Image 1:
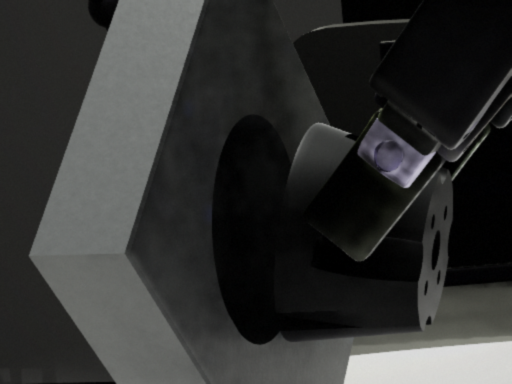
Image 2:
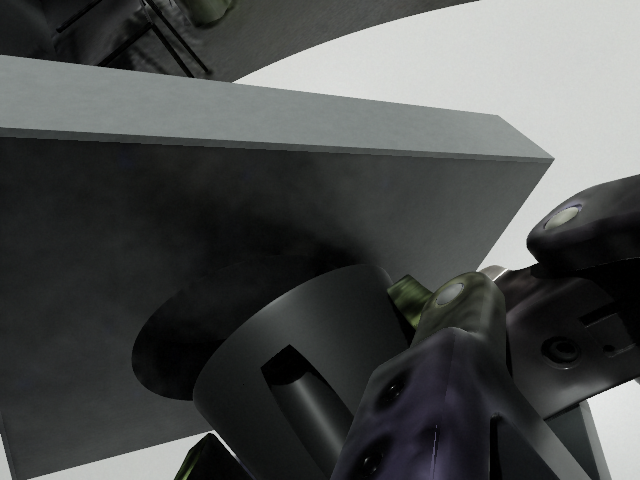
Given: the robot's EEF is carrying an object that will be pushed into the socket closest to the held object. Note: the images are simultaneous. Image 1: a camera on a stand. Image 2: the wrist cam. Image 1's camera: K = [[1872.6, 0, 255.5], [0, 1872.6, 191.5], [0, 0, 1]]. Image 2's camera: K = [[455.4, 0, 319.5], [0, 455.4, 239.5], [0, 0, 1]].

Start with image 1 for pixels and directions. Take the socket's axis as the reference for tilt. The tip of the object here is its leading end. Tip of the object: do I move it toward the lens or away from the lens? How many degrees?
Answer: Away from the lens, 7°
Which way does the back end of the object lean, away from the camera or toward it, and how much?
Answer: Away from the camera, 7 degrees.
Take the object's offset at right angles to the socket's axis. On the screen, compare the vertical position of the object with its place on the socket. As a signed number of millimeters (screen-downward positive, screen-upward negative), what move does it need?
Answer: -1.3 mm
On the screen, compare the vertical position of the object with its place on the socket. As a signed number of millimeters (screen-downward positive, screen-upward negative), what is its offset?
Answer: +1.3 mm
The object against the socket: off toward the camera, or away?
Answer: away
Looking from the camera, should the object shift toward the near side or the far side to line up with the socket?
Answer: Near side
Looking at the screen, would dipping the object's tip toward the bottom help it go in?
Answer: Yes
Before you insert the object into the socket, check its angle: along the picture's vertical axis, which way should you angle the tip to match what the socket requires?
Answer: Down
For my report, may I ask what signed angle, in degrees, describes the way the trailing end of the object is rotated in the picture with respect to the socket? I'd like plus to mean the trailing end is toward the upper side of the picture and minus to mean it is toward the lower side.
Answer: -9°
